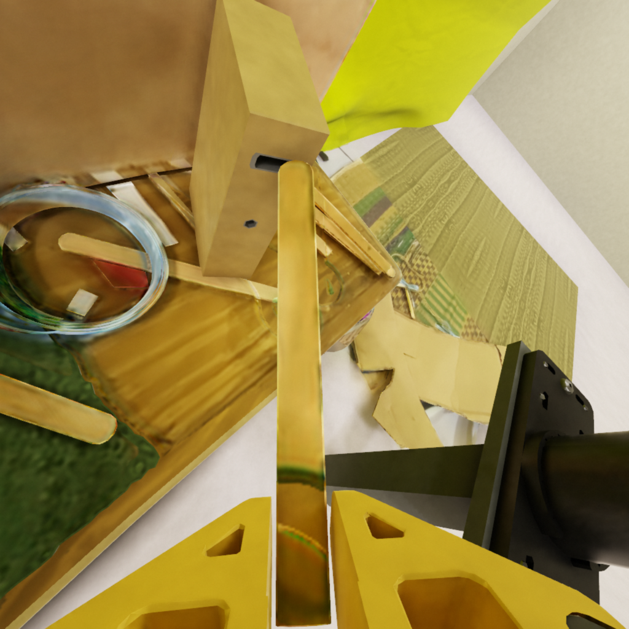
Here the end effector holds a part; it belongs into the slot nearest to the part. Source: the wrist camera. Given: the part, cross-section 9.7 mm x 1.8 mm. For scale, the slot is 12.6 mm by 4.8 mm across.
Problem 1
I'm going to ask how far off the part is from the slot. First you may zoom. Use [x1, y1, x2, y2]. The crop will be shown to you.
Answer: [160, 60, 420, 320]
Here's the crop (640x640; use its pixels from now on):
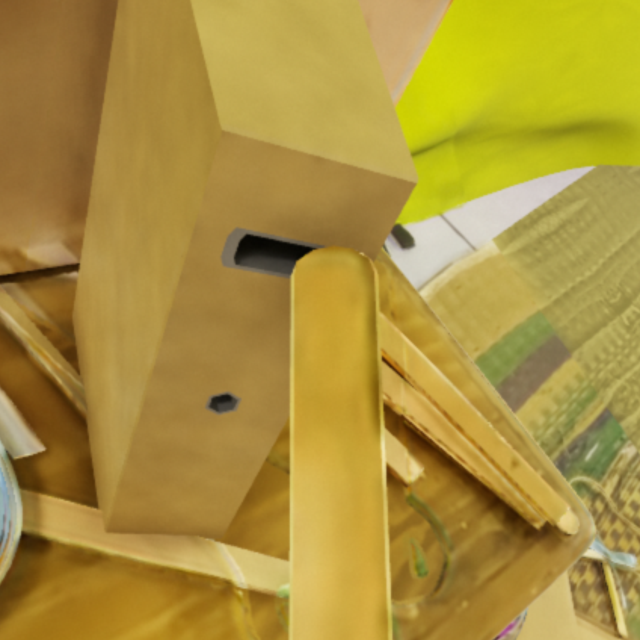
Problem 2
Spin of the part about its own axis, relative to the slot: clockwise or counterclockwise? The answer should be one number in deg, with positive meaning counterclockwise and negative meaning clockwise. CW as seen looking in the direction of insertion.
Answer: 26
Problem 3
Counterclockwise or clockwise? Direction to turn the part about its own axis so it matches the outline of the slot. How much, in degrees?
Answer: Clockwise, 26 degrees
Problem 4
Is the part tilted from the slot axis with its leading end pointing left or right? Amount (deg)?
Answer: Right, 12 degrees
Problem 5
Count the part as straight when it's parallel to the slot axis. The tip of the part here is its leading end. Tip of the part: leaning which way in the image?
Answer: Right
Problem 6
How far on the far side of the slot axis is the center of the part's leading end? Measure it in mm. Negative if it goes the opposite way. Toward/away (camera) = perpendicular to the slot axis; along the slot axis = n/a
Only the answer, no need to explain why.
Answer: -8
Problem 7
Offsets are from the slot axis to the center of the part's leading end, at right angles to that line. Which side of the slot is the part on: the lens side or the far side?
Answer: the lens side
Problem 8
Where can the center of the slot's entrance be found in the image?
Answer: [284, 258]
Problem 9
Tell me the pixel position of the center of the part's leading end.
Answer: [334, 249]
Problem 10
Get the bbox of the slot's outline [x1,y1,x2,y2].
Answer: [231, 232, 337, 280]
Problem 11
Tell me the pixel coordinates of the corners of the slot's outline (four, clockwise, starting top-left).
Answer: [242, 232], [337, 252], [323, 280], [231, 263]
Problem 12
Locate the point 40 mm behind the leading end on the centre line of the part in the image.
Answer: [339, 578]
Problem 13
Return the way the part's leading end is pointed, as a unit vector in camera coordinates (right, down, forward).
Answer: [-0.03, -0.95, 0.31]
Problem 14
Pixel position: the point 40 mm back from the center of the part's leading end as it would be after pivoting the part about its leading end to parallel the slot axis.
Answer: [424, 566]
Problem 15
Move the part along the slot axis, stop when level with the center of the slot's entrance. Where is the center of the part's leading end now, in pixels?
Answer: [318, 194]
